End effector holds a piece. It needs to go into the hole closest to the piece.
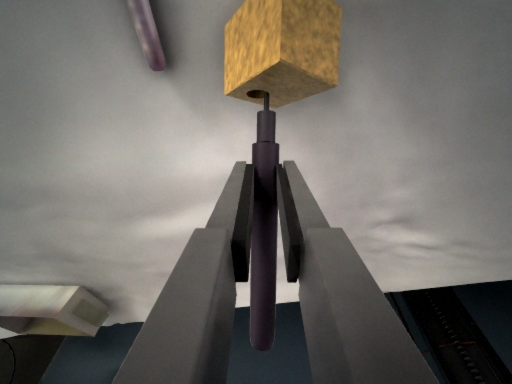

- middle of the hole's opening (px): (257, 94)
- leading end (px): (266, 92)
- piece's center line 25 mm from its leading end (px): (265, 155)
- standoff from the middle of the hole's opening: 1 mm
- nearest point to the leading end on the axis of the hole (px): (257, 96)
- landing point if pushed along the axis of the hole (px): (266, 89)
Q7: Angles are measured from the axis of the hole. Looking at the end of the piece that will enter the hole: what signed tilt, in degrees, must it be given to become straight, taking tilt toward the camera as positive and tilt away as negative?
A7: 1.9°
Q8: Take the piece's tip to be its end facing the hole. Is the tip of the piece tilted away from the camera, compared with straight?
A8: Yes
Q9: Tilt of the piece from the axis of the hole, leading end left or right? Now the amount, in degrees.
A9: 0.4° left
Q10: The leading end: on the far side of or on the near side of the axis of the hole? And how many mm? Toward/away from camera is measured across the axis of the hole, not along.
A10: 5 mm to the near side
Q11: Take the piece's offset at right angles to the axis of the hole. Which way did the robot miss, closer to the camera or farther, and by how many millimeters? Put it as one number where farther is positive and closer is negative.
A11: -5 mm
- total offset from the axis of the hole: 6 mm
